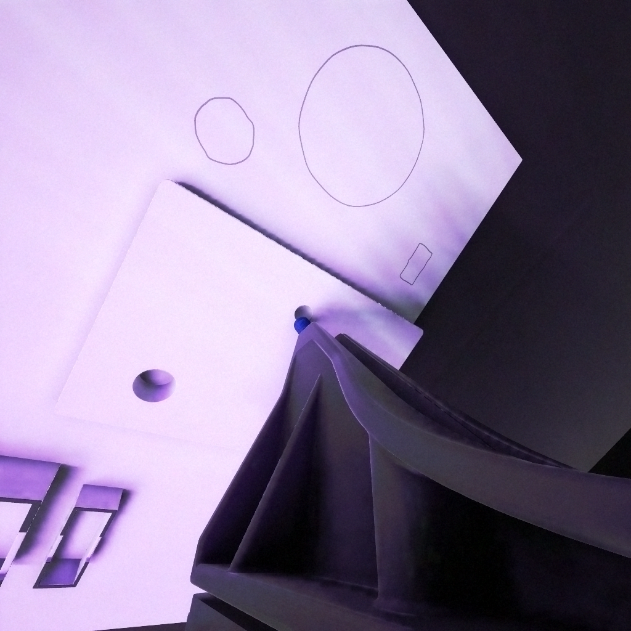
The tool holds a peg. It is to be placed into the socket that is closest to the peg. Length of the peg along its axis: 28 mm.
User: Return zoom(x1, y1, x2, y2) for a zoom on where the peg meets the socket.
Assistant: zoom(260, 270, 360, 370)
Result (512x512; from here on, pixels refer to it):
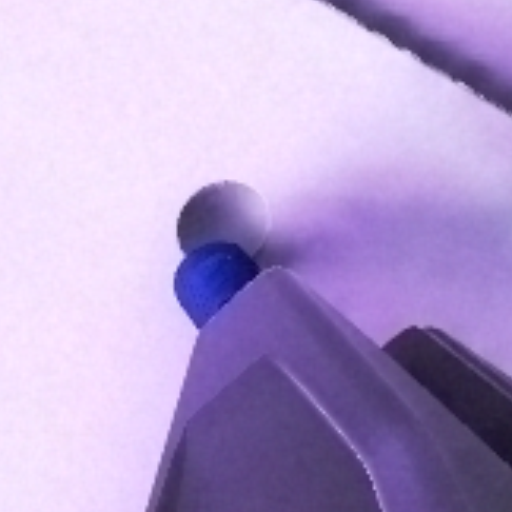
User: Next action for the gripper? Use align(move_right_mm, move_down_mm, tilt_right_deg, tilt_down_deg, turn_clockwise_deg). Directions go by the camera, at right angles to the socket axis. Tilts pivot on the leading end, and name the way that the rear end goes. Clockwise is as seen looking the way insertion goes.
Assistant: align(2.0, -3.8, -1, -1, 0)
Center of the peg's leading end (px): (212, 277)
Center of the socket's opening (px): (223, 226)
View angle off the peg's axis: 30 degrees
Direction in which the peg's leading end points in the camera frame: [-0.35, -0.37, 0.86]
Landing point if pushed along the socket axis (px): (204, 266)
